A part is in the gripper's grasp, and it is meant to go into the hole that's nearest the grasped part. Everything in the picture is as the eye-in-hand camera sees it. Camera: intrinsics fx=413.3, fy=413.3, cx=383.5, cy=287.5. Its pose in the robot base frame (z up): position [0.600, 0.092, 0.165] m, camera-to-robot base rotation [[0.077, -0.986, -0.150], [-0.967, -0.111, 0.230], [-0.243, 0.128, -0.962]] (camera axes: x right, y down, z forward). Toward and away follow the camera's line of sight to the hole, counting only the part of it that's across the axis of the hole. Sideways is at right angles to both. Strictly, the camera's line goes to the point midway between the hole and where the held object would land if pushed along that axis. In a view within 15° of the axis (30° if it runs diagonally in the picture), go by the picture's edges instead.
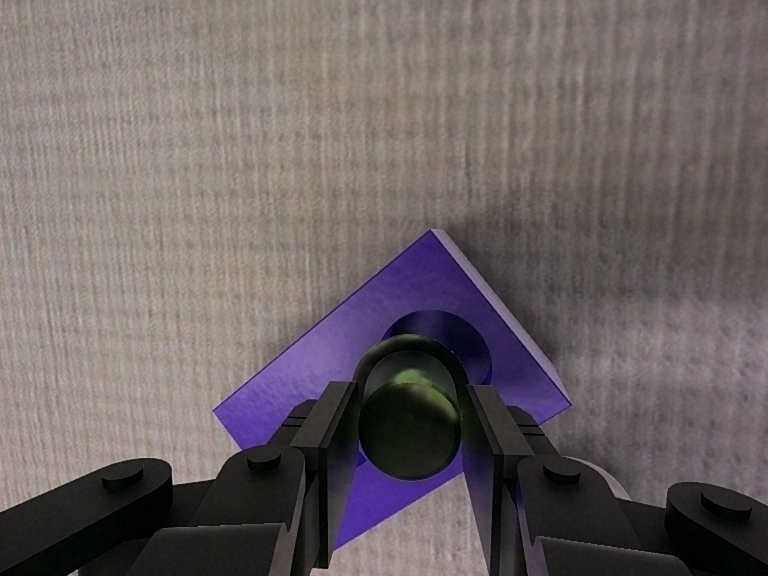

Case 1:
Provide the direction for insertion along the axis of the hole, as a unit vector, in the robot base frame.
[0.00, 0.00, -1.00]
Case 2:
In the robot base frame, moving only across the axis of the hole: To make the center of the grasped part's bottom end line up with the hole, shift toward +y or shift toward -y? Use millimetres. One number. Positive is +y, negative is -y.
-4
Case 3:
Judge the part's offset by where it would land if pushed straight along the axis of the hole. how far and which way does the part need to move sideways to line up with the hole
3 mm right
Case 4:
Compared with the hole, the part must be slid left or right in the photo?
Right
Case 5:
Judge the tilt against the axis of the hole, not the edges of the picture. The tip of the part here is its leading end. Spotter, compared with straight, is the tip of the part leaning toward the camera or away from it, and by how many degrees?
Away from the camera, 7°
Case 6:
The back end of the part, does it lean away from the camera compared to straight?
No
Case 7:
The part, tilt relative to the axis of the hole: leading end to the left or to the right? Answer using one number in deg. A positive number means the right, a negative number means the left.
-8
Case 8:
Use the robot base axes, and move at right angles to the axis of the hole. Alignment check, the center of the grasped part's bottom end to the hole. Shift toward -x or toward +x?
+x
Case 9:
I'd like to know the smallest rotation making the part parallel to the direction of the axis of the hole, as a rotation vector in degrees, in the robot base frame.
[-10, -4, 0]
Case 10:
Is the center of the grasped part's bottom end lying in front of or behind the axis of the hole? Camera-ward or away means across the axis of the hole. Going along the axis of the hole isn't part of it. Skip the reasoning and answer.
behind
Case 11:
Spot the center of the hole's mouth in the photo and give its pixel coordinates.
[432, 366]
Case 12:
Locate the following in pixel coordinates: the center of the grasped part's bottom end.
[409, 392]
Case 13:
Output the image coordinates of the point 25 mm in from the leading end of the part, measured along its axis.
[409, 426]
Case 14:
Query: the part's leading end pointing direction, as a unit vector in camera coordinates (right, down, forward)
[0.06, -0.07, 1.00]
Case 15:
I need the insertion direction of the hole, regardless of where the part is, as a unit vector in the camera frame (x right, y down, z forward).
[0.24, -0.13, 0.96]
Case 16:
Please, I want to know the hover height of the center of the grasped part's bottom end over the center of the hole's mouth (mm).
13 mm
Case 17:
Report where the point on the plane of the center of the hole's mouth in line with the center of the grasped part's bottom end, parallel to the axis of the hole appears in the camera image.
[417, 377]
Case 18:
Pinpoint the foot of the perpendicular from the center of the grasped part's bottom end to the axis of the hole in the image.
[426, 381]
